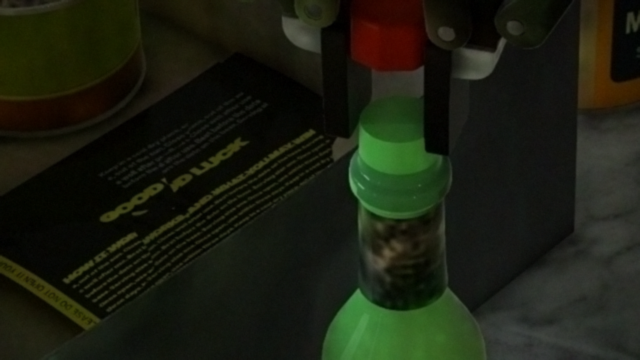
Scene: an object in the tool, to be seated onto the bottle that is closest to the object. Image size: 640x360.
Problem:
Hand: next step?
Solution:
Tilt the object's top 5° toward the viewer, pivoting on its lower end. Shift the object 1.3 mm to the right and 2.6 mm toward the viewer. Then slide it straight on.
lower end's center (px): (393, 49)
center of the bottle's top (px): (399, 118)
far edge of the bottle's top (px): (398, 94)
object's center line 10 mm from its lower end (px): (393, 17)
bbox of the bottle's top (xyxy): [359, 94, 438, 143]
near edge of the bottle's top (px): (399, 143)
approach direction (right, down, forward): [0.03, 0.78, 0.62]
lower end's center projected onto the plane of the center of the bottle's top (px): (394, 112)
